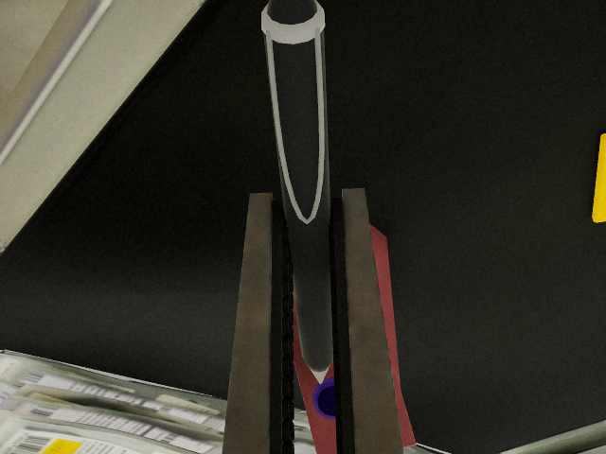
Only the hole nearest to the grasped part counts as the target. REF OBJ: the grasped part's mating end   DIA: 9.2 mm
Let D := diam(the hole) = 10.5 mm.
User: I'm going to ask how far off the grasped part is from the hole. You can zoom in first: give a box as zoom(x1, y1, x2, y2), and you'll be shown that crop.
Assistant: zoom(260, 330, 370, 440)
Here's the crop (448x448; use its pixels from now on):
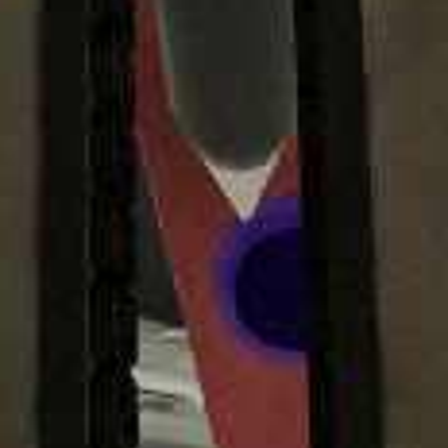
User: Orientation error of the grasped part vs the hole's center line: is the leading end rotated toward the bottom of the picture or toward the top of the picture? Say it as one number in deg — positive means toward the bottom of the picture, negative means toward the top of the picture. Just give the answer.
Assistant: 20.1
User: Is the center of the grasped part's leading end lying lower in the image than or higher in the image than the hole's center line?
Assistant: higher
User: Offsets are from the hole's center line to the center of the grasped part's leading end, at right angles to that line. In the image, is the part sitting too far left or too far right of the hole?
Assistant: Left
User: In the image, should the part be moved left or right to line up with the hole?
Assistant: Right
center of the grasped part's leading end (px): (245, 215)
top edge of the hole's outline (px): (294, 207)
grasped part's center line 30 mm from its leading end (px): (230, 20)
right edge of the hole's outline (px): (365, 279)
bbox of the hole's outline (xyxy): [227, 208, 363, 351]
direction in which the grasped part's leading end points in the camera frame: [0.05, 0.60, 0.80]
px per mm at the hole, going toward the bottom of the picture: 13.7
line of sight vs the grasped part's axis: 24.1 degrees
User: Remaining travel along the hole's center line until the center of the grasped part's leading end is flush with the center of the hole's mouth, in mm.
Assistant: Can't tell exactly when looking along the axis: roughly 4 to 27 mm. A look from the side would settle it.
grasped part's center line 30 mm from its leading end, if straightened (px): (235, 181)
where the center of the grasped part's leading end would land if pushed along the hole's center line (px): (248, 222)
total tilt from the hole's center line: 20.1 degrees
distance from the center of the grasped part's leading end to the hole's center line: 5 mm
